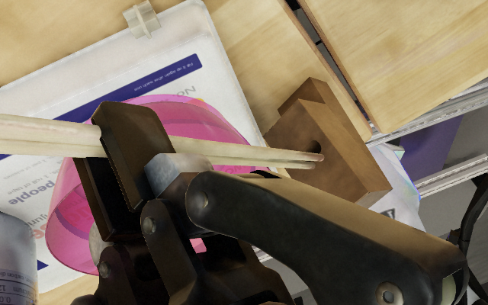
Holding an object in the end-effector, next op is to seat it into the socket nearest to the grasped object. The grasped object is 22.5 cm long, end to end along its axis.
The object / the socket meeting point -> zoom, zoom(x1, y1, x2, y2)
zoom(280, 110, 380, 210)
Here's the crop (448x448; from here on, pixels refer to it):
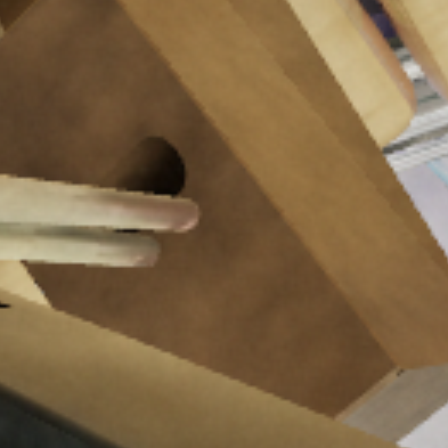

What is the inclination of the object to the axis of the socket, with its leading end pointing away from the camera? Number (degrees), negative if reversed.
-1

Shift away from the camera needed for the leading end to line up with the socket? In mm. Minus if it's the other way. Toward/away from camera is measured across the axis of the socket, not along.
8.5

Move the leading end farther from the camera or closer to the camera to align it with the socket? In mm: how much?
8.5 mm farther

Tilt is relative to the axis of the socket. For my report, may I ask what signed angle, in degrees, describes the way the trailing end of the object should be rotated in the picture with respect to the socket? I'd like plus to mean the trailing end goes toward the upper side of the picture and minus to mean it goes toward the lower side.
-3°

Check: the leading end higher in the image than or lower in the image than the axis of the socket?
lower

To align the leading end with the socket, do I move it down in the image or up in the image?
up
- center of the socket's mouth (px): [135, 190]
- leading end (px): [169, 233]
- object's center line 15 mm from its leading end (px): [102, 227]
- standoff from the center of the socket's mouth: 6.9 mm
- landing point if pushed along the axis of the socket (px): [196, 233]
